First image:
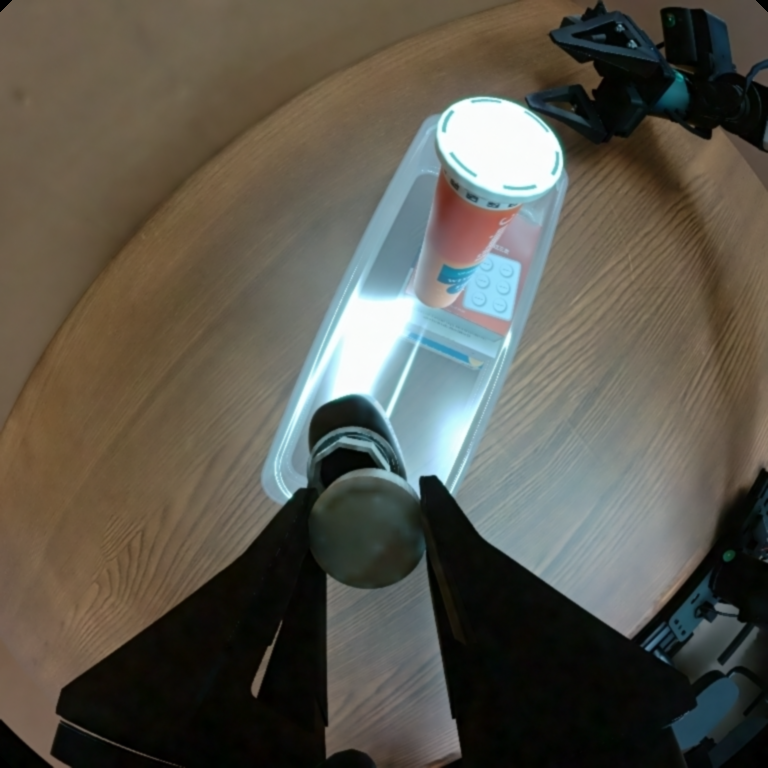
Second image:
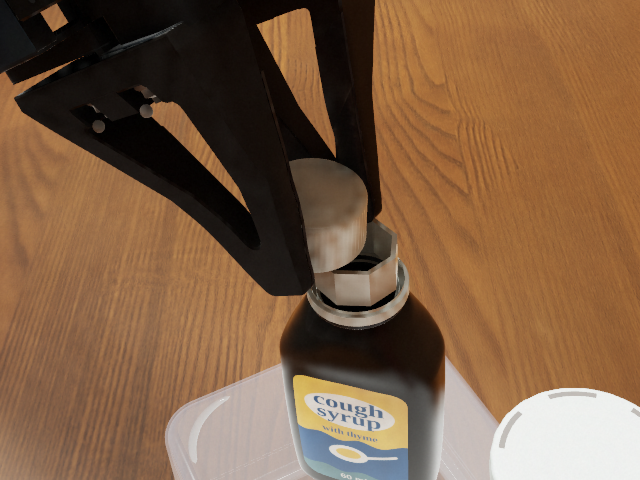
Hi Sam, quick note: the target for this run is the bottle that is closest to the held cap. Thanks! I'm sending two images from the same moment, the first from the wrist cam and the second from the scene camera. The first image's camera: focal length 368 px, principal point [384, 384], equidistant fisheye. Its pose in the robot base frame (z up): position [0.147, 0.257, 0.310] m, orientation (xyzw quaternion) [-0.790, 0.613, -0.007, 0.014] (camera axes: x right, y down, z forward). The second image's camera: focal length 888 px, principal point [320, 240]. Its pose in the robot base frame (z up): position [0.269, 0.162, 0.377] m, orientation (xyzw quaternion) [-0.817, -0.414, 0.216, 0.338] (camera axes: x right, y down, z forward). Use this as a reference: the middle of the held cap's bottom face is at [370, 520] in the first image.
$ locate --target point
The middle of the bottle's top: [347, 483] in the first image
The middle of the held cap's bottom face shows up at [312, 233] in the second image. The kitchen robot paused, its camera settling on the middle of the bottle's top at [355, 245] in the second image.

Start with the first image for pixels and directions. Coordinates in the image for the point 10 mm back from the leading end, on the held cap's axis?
[368, 530]

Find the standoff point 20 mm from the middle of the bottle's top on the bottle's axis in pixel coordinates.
[338, 504]

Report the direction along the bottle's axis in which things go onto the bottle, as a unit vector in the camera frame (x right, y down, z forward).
[0.01, 0.03, 1.00]

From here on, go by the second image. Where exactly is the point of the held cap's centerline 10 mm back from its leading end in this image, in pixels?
[312, 207]

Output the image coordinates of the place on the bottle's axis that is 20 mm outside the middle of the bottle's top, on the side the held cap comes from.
[351, 189]

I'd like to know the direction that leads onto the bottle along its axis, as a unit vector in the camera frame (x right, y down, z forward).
[0.07, 0.73, 0.68]

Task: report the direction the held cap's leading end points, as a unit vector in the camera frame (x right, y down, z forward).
[-0.02, 0.70, 0.71]

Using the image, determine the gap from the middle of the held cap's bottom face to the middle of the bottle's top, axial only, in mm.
3.9

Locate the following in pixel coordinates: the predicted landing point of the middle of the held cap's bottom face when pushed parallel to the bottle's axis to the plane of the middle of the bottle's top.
[313, 243]

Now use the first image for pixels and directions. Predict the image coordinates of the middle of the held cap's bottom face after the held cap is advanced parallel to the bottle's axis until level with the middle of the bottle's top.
[371, 516]

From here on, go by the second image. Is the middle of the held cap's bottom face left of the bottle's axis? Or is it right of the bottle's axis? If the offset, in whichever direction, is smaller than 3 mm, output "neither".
left

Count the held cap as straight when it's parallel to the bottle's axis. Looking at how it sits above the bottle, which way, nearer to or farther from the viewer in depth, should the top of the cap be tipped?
Away from the viewer

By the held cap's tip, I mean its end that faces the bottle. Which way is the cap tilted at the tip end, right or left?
Left

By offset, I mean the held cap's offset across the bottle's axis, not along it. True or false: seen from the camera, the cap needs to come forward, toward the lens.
True

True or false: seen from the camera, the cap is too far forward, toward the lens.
False

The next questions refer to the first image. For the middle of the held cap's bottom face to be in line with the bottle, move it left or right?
left

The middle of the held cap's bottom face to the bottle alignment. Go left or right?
left
